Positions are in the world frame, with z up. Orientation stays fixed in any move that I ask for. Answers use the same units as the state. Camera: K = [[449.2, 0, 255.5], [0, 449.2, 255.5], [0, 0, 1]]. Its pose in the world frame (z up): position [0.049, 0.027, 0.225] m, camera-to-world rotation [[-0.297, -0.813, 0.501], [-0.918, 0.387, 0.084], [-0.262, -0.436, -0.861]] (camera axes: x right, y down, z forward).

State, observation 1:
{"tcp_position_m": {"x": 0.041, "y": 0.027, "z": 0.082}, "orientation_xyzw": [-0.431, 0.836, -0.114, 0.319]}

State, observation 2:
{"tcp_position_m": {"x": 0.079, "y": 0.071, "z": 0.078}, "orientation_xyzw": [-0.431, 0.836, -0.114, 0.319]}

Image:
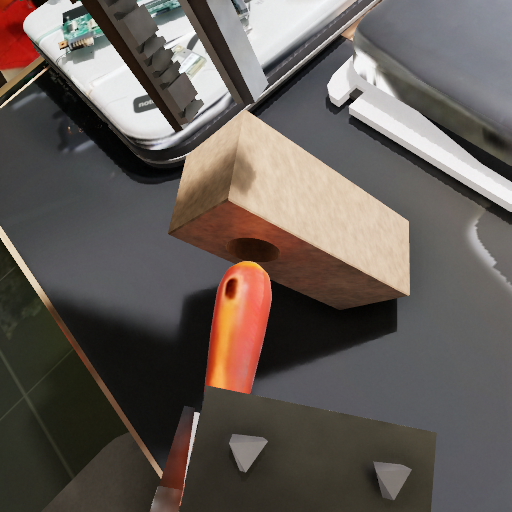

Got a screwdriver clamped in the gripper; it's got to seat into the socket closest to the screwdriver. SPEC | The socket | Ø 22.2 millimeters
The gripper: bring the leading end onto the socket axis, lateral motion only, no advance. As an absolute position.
{"x": 0.079, "y": 0.072, "z": 0.074}

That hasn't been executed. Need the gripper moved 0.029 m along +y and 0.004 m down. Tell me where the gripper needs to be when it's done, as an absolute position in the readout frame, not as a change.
{"x": 0.079, "y": 0.100, "z": 0.074}
